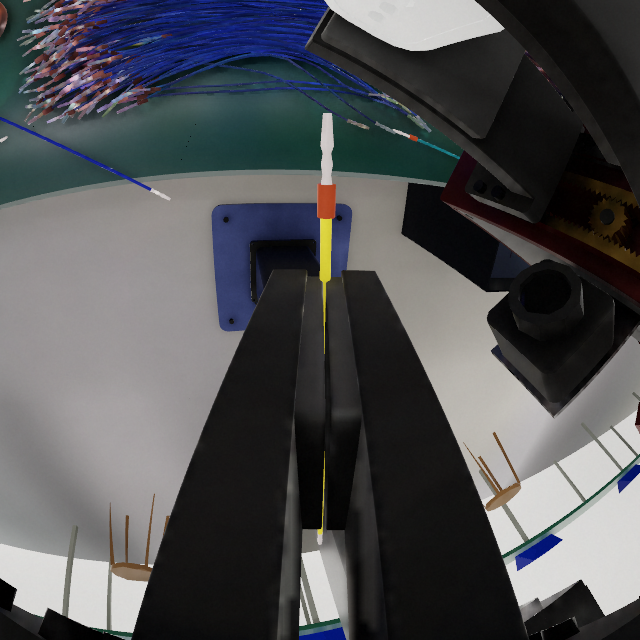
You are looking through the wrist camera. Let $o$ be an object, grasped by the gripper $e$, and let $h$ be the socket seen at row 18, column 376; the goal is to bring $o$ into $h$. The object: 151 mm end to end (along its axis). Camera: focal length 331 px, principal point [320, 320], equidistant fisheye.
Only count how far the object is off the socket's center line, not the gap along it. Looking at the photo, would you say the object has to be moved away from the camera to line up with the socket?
No
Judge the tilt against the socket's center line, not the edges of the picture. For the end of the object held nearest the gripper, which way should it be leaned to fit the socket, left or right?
left
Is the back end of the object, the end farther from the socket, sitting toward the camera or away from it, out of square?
Away from it
